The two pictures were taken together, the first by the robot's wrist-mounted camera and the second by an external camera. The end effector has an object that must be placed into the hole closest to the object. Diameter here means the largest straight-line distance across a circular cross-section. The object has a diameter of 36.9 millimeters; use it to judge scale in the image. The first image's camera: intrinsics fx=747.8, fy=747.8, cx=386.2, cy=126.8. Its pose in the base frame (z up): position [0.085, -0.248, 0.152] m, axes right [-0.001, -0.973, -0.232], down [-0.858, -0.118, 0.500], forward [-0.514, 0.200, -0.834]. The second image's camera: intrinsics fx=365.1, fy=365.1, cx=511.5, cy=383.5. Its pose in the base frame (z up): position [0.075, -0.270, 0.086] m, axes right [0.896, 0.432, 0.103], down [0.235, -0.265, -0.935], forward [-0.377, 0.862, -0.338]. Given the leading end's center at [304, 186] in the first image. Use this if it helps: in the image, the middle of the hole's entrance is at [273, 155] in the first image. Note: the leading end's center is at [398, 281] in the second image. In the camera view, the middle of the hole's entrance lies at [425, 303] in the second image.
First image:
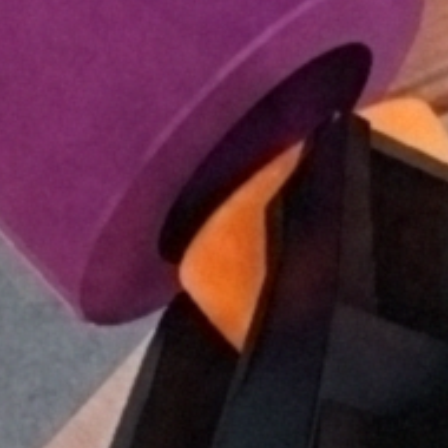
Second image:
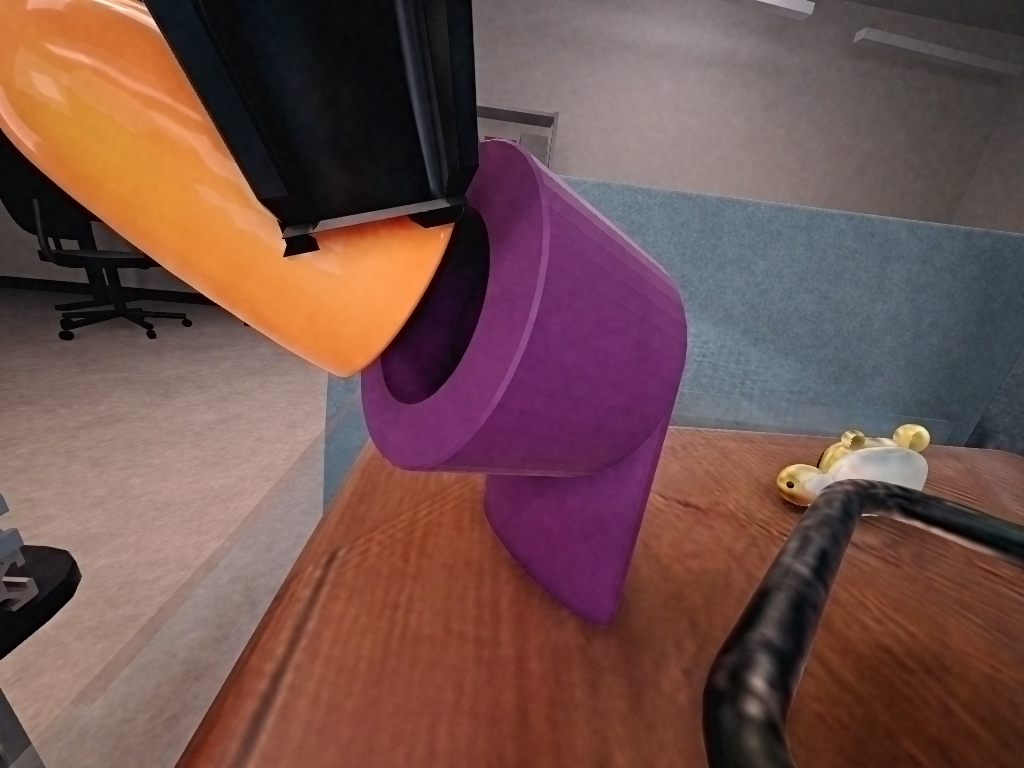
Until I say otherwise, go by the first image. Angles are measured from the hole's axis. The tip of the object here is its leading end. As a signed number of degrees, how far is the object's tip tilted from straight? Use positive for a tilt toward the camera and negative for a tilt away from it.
-5°
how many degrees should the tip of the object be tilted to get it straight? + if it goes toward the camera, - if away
+5°
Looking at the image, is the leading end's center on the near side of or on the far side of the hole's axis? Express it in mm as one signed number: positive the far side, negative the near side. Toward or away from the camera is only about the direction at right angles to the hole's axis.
-2.5
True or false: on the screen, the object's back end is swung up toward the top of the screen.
False
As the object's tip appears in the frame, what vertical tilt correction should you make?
Tip tilted down
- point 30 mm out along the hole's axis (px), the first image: [445, 316]
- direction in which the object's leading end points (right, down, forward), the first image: [-0.59, -0.75, 0.30]
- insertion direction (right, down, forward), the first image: [-0.73, -0.65, 0.20]
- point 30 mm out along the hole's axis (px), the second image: [221, 227]
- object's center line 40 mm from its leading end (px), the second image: [52, 66]
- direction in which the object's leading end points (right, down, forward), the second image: [0.70, 0.38, 0.61]
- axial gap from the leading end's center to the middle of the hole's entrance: 6.5 mm
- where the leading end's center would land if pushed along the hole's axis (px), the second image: [432, 294]
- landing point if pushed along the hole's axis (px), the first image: [268, 152]
